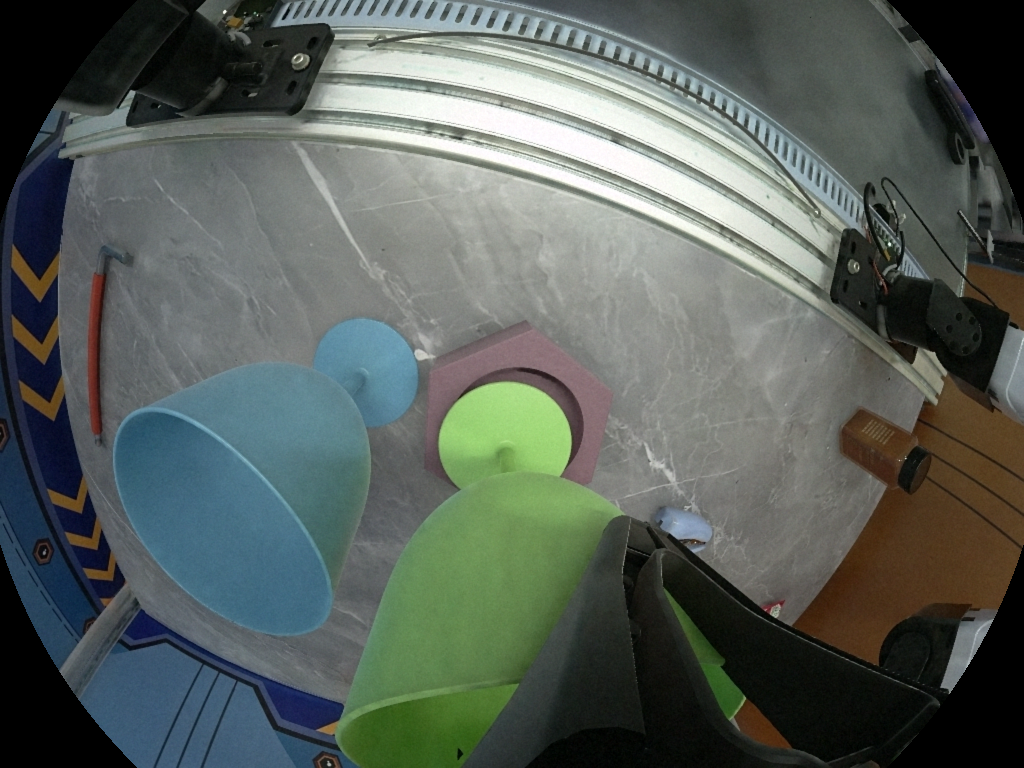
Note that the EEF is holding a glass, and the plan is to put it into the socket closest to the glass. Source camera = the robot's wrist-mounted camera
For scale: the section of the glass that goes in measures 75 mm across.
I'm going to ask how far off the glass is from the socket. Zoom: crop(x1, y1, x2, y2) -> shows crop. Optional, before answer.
crop(250, 300, 680, 730)
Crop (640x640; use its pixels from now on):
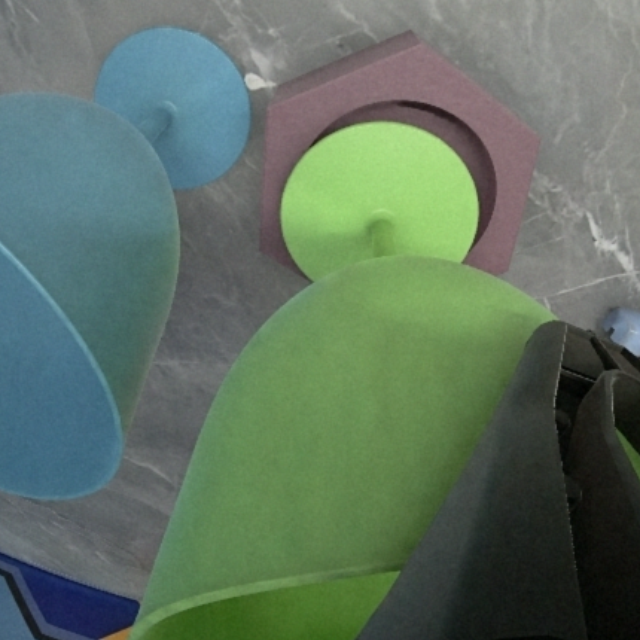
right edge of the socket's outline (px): (496, 184)
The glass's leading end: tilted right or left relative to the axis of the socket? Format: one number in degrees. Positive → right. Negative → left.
-1
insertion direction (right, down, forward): [-0.06, -0.31, 0.95]
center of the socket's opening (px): (397, 198)
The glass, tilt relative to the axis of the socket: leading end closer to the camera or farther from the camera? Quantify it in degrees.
farther, 4°
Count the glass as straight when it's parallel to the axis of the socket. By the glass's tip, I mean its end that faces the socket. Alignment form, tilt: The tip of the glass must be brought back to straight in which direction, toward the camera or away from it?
The tip must be brought back 4° toward the camera.
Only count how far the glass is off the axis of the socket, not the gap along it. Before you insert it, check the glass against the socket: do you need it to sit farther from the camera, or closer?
Closer
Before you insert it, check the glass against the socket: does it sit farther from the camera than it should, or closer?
Farther
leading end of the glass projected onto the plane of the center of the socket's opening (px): (379, 210)
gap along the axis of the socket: 5.9 mm
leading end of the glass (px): (380, 217)
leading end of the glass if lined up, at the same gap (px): (398, 205)
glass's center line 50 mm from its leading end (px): (388, 284)
